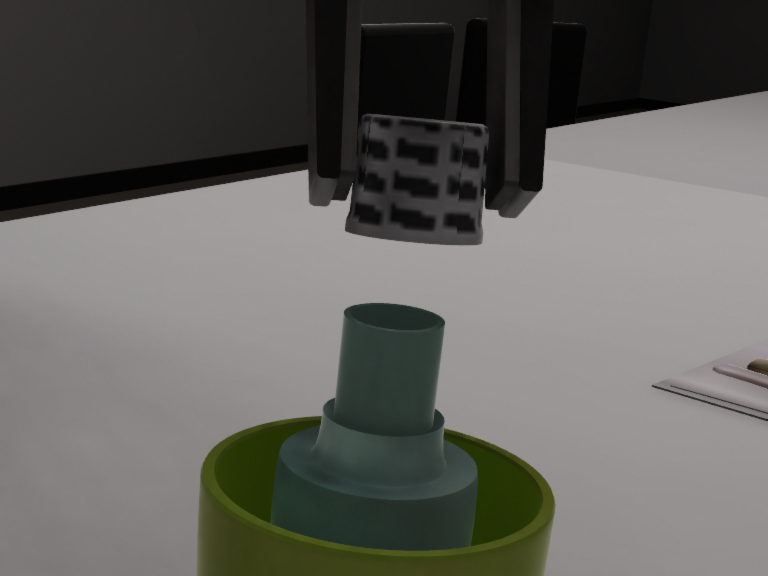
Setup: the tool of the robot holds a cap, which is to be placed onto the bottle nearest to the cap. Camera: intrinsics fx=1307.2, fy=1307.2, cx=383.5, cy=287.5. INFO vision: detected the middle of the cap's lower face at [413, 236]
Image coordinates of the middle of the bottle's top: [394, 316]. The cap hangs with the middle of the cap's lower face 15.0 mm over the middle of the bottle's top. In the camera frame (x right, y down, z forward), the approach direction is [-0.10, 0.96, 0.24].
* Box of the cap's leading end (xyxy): [345, 228, 482, 245]
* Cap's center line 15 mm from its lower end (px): [420, 160]
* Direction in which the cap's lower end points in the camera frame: [-0.09, 0.99, 0.13]
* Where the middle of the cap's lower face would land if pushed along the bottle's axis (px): [405, 309]

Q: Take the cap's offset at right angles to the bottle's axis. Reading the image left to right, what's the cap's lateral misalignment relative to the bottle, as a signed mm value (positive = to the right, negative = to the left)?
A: +2 mm

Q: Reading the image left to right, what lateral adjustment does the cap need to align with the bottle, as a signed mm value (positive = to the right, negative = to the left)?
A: -2 mm

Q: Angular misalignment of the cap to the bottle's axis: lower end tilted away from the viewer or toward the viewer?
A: Toward

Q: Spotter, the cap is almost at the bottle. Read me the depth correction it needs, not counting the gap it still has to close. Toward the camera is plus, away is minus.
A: +7 mm

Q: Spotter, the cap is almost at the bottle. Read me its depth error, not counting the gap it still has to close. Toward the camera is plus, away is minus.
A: -7 mm
